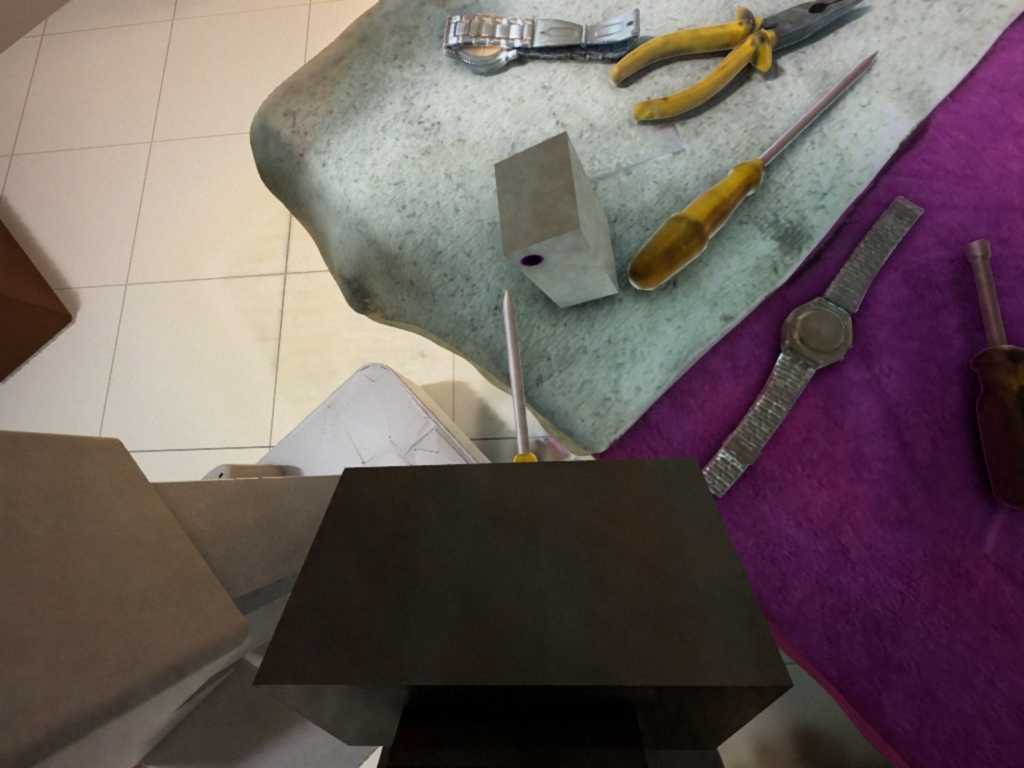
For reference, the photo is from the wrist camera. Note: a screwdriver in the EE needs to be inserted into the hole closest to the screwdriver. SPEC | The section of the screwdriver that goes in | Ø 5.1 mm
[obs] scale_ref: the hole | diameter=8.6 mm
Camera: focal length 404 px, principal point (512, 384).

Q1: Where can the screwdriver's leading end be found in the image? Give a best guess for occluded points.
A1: (506, 290)
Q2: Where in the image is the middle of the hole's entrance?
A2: (532, 260)
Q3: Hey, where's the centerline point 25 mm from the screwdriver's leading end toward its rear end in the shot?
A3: (512, 347)
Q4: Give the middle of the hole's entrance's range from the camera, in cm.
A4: 18.6 cm
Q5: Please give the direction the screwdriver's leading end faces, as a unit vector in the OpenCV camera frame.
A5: [-0.10, -0.99, 0.08]
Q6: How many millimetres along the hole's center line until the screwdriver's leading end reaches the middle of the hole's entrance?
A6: 13.1 mm
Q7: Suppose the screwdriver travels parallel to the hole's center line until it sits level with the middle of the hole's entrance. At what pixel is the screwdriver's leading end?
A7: (504, 262)
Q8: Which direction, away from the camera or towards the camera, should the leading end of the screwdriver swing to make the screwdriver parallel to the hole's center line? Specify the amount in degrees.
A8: 7.5° away
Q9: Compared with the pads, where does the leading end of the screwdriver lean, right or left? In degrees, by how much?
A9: 3.8° left
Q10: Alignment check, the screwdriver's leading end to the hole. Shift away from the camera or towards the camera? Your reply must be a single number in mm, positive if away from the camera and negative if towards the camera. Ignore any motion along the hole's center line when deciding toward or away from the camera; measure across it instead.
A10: 1.4
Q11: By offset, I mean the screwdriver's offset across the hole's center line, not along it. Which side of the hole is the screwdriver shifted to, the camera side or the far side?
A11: The camera side, 1.4 mm.
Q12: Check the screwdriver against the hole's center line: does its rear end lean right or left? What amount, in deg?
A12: 0.2° left
